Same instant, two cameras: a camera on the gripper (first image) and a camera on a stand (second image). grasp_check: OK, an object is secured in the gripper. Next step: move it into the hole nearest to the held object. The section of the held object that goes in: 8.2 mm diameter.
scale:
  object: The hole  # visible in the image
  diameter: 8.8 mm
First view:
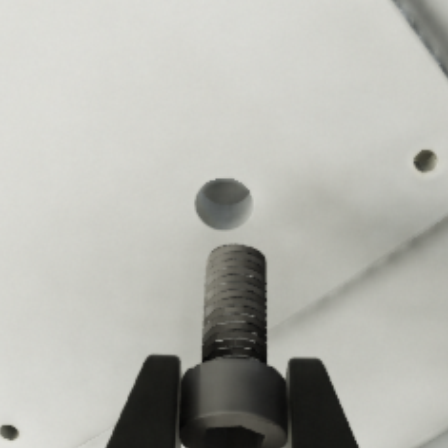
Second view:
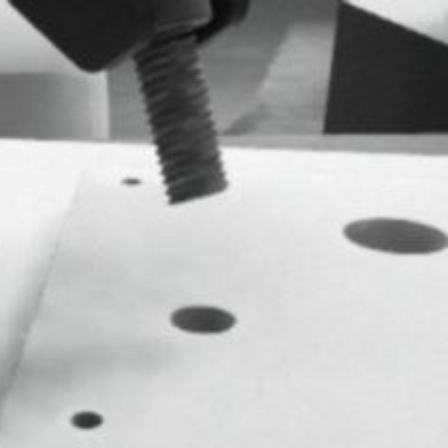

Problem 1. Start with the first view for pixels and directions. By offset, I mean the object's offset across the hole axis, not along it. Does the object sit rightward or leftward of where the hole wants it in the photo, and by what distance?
Rightward, 2.1 mm
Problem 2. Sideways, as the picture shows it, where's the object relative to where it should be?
Too far right
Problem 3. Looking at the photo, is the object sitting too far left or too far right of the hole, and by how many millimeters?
Too far right, 2.1 mm
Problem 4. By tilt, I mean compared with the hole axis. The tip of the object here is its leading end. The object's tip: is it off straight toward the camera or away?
Toward, by 22°.
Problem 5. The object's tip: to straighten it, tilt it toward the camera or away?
Away, by 22°.
